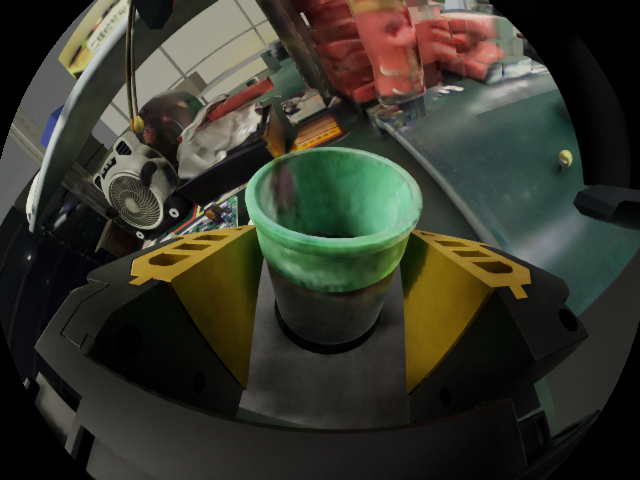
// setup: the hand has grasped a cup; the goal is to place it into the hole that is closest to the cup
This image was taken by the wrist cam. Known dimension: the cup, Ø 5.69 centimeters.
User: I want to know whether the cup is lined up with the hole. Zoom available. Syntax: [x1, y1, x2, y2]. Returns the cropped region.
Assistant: [200, 120, 450, 370]
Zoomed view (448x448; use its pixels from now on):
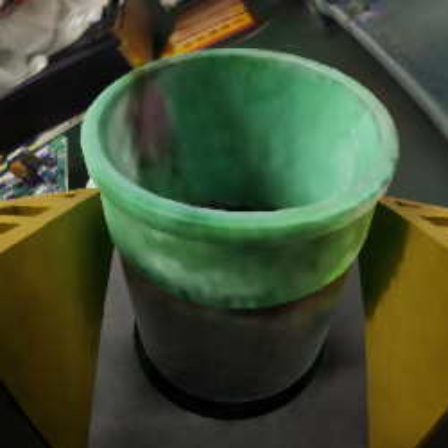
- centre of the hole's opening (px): [230, 326]
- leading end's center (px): [232, 314]
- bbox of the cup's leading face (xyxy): [139, 243, 324, 403]
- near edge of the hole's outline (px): [223, 420]
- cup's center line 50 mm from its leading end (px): [238, 194]
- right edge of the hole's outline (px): [325, 330]
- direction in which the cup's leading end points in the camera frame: [0.01, 0.69, 0.72]
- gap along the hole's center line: 1.2 mm
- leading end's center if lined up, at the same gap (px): [230, 324]
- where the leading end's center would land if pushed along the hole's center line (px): [232, 316]
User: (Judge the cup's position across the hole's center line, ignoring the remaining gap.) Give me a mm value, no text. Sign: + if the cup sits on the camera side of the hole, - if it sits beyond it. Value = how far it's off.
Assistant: -3.6
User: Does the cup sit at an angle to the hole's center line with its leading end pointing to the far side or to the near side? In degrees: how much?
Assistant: near side, 0.2°
